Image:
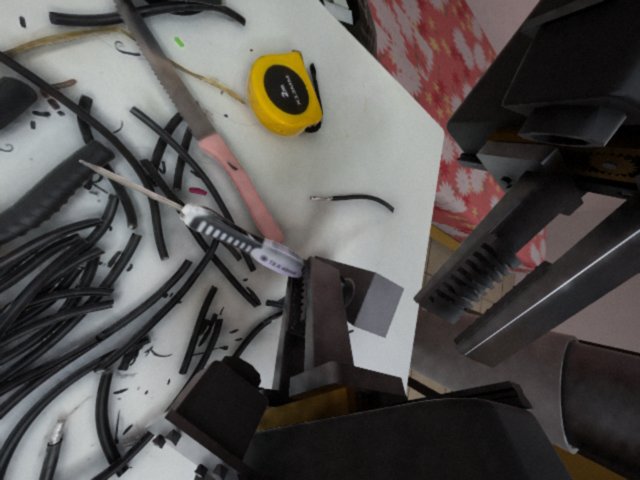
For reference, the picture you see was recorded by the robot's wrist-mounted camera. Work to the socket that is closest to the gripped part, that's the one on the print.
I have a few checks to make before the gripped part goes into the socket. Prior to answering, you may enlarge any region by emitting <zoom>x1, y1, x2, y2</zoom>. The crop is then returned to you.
<zoom>240, 220, 380, 360</zoom>
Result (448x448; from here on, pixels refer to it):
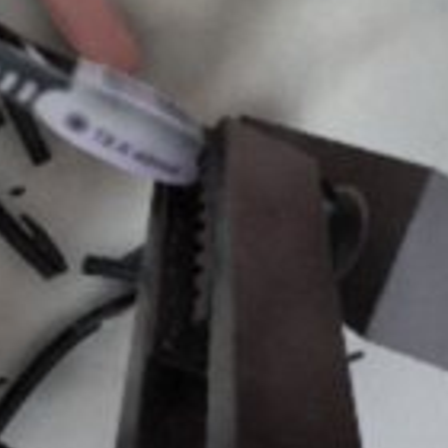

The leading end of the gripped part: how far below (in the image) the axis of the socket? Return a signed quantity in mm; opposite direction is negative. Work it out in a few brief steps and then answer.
Leading end at [311, 215], socket at [330, 233]
Gap along the axis ≈ 5.3 mm
Pushed straight in, it lands at [329, 224]
Its miss has a component of 8.1 px up in the image
Scale that way ≈ 4.6 px/mm
Offset = 8.1 / 4.6 = 1.8 mm
=> -1.8

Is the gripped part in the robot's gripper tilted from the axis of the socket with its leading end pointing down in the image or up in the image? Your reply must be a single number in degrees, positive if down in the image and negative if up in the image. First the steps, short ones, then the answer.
Leading end at [311, 215]
50 mm back along its center line: [112, 117]
If it were straight, that would be at [111, 122]
The difference has a component of 5.4 px up in the image
At about 5.42 px/mm, that's 5.4 / 5.42 = 1.0 mm
Its rear end leans asin(1.0 / 50) = 1° that way, so its leading end points down in the image
=> 1

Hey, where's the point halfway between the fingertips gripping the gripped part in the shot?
[234, 171]

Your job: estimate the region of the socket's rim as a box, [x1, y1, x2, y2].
[301, 192, 362, 277]

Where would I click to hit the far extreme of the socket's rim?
[307, 222]

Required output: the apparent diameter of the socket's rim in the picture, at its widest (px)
90

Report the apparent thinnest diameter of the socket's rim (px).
55
